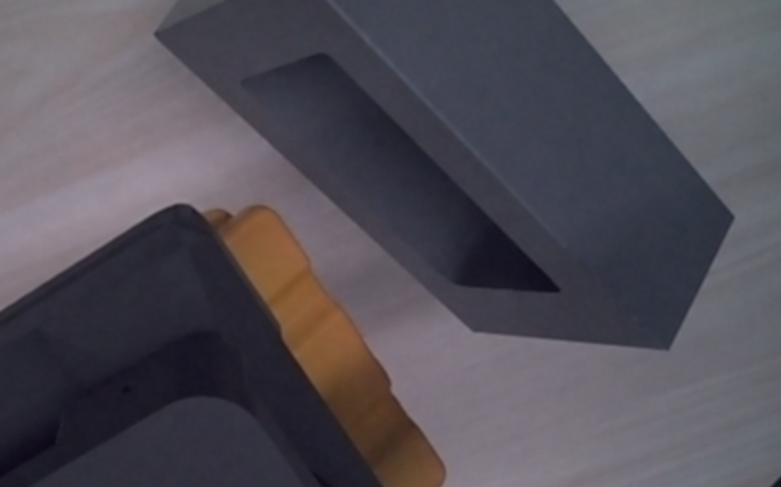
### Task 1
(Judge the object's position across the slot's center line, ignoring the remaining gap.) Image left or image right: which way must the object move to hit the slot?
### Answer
Image left

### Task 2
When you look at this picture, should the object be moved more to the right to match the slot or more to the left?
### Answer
left

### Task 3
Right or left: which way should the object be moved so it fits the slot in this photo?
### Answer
left

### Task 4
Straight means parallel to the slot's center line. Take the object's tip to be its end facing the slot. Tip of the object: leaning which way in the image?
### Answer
Right

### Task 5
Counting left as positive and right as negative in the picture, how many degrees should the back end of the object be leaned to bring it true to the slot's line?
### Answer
-15°

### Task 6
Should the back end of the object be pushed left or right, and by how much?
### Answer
Right, 15°

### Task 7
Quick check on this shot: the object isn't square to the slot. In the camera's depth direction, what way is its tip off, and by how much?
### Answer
Away from the camera, 5°
